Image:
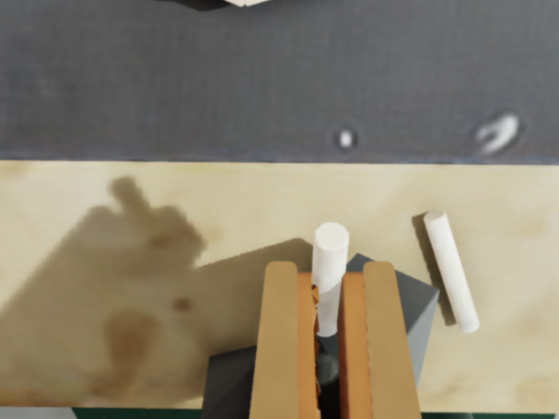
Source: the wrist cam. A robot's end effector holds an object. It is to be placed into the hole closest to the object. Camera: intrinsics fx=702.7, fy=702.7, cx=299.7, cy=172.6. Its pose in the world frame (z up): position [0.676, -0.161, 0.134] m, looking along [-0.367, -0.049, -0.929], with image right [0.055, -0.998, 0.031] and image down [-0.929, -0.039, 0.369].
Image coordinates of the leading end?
[324, 324]

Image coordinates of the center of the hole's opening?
[318, 367]

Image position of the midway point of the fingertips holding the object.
[327, 288]

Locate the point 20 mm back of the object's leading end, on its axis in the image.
[330, 250]

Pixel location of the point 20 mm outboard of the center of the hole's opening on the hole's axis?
[328, 273]

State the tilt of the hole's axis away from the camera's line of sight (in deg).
41°

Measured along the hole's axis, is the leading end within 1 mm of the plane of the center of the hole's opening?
No

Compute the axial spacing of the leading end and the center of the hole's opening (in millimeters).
7.0 mm

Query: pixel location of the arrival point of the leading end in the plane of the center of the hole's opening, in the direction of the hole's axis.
[321, 354]

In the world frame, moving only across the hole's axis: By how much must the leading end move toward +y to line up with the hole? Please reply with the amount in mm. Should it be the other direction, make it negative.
0.6

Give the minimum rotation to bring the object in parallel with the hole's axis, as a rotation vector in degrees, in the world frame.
[1, 15, -3]

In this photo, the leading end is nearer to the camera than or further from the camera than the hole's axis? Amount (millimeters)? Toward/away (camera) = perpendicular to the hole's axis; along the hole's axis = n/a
Further, 2.8 mm

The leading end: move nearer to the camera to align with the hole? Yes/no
Yes

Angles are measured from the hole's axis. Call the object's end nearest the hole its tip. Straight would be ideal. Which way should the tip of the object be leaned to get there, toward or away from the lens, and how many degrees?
Toward the lens, 15°

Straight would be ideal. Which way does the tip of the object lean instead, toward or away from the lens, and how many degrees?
Away from the lens, 15°

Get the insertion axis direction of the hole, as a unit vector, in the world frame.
[-0.98, 0.00, -0.21]
